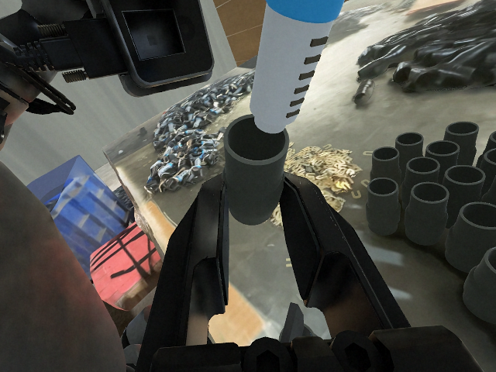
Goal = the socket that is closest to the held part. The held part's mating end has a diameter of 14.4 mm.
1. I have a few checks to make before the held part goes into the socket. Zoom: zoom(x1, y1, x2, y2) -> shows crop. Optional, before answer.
zoom(160, 0, 390, 230)
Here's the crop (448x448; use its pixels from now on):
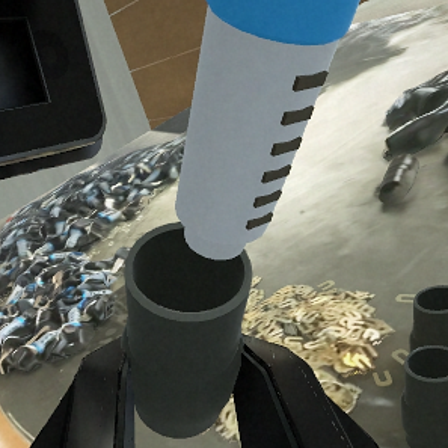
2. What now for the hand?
Swing the held part's tail end 5.7 degrees to the left and 5.1 degrees toward the viewer, pivoting on its leading end. Shift the held part 0.0037 m to the left and 0.0046 m toward the viewer. Then push it straight in.
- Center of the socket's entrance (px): (188, 265)
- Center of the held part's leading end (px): (214, 238)
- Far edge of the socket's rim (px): (194, 224)
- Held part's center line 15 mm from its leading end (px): (238, 150)
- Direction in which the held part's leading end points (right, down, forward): [-0.14, 0.56, 0.82]
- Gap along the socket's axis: 0.0018 m
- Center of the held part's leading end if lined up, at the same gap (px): (189, 257)
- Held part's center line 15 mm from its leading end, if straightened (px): (227, 154)
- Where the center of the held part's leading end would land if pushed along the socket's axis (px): (213, 246)
